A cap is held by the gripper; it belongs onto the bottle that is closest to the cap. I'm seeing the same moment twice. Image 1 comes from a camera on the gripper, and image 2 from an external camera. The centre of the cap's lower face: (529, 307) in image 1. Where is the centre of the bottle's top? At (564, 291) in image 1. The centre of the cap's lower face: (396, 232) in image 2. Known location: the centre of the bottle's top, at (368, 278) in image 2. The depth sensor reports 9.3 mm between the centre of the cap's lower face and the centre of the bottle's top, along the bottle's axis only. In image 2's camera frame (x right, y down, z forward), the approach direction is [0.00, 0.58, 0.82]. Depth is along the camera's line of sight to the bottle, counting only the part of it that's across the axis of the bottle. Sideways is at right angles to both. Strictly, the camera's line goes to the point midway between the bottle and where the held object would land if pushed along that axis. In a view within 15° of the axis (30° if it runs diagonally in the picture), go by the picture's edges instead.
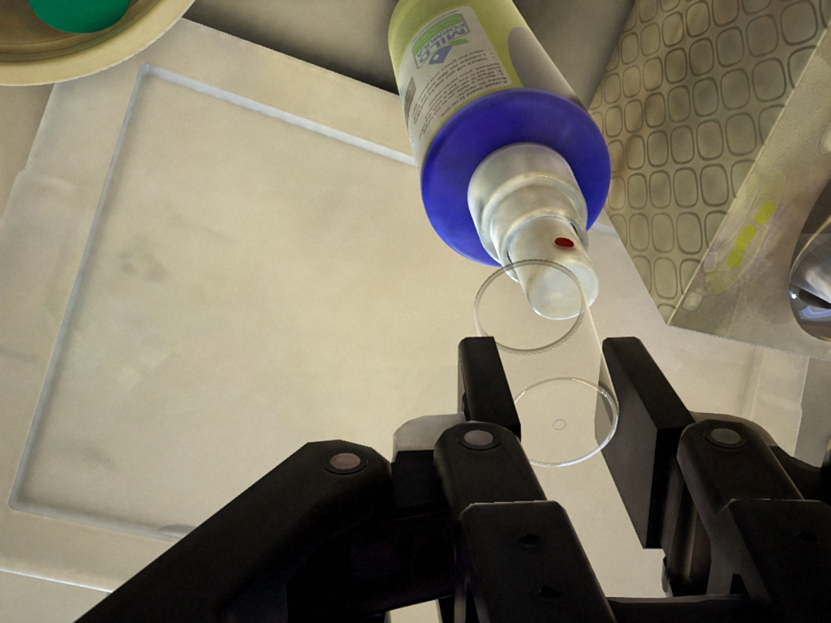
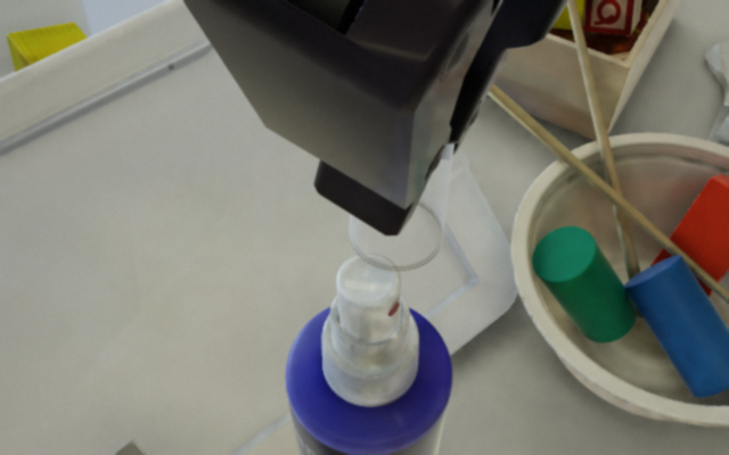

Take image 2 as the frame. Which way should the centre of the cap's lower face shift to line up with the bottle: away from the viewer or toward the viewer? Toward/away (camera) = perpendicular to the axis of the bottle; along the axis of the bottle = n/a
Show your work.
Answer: Image 2: leading end at (396, 232), bottle at (368, 278)
Image 1: leading end at (529, 307), bottle at (564, 291)
Let g be the gap along the axis, d the offset away from image 2's camera, and s the offset to the right in image 2
s ≈ 6.3 mm
In image 2 it looks 11.1 mm out along the axis: 0.52 g + 0.85 d - 0.03 s = 11.1
In image 1 it looks -7.8 mm across the axis (right is positive): -1.0 d - 0.03 s = -7.8
Solving: g = 9.3 mm, d = 7.6 mm
Answer: Toward
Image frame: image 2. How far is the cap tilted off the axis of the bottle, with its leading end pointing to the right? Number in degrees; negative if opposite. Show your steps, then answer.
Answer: Leading end at (396, 232)
10 mm back along its center line: (398, 206)
If it were straight, that would be at (397, 208)
The difference has a component of 0.8 px to the right
At about 4.28 px/mm, that's 0.8 / 4.28 = 0.2 mm
Its tail end leans asin(0.2 / 10) = 1° that way, so its leading end points to the left
Answer: -1
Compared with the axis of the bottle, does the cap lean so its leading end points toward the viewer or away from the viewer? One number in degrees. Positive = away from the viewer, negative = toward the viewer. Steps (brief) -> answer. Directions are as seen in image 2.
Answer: If it were straight, the cap would be seen about 35° from end-on
It's seen about 38° from end-on
Its tail end leans 38 - 35 = 3° away from the viewer, so its leading end points toward the viewer
Answer: -3
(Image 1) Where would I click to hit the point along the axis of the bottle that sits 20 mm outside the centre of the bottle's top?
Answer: (587, 344)
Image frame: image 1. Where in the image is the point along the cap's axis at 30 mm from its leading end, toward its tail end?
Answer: (553, 399)
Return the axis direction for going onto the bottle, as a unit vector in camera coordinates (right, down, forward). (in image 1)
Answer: [-0.09, -0.54, 0.83]
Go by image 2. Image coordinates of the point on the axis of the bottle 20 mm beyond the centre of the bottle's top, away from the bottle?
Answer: (369, 232)
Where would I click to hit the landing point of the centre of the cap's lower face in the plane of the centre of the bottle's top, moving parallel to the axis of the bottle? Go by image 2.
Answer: (394, 253)
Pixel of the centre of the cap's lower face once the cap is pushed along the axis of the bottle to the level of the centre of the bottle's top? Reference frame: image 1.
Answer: (520, 284)
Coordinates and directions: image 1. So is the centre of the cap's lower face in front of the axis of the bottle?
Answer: Yes
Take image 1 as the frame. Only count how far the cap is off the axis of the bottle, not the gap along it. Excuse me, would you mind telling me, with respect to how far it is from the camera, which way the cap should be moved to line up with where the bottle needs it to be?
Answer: Farther from the camera
